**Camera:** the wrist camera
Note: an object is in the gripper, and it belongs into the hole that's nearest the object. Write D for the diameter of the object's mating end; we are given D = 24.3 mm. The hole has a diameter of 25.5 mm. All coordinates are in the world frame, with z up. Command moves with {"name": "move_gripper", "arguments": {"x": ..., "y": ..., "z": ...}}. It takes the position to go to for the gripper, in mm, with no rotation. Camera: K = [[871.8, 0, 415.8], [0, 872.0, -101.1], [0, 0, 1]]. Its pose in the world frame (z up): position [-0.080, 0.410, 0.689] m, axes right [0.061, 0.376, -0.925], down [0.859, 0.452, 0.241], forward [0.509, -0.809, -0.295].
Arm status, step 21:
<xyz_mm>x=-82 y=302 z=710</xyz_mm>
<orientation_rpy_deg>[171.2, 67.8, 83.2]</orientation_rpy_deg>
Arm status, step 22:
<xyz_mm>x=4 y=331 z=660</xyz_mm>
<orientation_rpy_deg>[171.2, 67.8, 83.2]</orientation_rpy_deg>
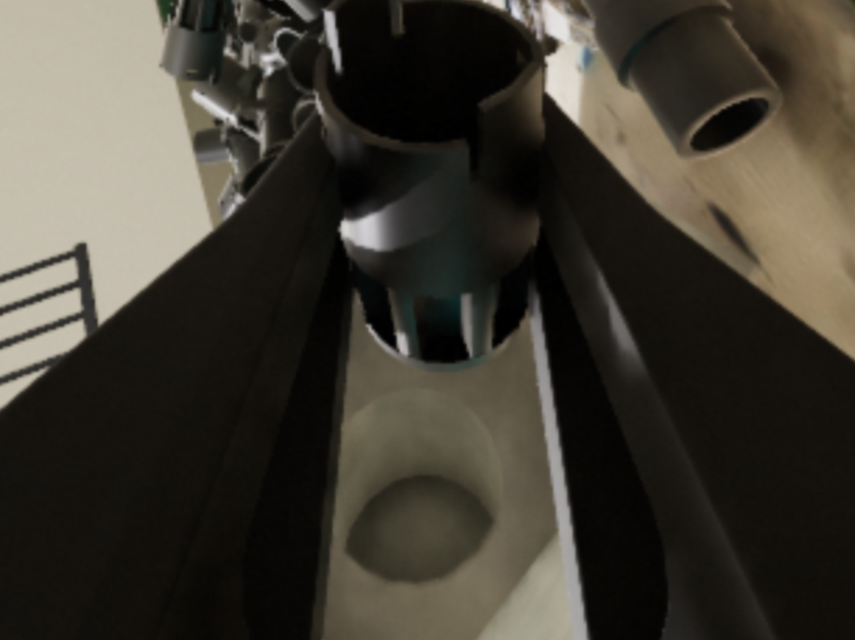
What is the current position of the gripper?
x=4 y=331 z=660
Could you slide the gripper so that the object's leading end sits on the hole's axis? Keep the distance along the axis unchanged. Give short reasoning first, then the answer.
Now at x=4 y=331 z=660
Move by x=0 y=3 z=8
x: 4 + 0 = 4
y: 331 + 3 = 334
z: 660 + 8 = 668
So: {"name": "move_gripper", "arguments": {"x": 4, "y": 334, "z": 668}}
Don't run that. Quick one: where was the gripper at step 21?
x=-82 y=302 z=710
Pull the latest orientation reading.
[171.2, 67.8, 83.2]
